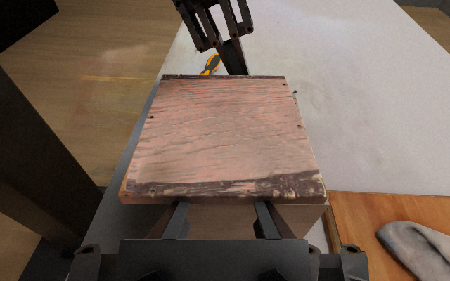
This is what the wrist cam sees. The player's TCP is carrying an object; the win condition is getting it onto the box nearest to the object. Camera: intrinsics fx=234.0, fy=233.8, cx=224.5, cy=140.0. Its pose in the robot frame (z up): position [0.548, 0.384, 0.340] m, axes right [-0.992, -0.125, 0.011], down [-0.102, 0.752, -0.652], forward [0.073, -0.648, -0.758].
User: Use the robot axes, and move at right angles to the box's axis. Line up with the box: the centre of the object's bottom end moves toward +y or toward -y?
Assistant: -y

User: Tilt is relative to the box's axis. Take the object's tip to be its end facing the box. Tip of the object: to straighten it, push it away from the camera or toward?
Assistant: Away

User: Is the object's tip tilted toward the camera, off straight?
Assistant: Yes.

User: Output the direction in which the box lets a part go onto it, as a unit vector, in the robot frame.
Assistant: [0.00, 0.00, -1.00]

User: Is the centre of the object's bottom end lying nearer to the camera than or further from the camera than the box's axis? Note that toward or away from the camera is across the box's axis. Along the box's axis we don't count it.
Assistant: nearer

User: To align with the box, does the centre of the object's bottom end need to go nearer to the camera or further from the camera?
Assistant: further

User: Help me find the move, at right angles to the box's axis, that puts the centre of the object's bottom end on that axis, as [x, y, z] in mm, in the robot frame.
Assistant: [-23.7, -25.0, 0.0]

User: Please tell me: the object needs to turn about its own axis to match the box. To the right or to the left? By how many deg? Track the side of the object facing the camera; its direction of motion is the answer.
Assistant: 0 deg

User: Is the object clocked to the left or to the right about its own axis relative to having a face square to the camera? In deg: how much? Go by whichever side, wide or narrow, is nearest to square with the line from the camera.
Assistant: 0 deg

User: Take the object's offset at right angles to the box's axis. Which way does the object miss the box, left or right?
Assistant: left

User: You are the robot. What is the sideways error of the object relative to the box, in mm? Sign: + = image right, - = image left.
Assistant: -25 mm
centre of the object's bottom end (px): (223, 128)
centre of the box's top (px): (246, 137)
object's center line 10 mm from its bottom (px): (223, 120)
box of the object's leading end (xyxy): [121, 83, 324, 205]
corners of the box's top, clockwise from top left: (189, 92), (295, 92), (330, 205), (171, 204)
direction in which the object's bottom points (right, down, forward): [-0.01, 0.71, 0.70]
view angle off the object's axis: 48 deg
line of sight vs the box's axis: 42 deg
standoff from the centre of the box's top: 38 mm
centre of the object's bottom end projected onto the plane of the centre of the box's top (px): (223, 152)
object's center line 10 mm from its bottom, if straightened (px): (223, 121)
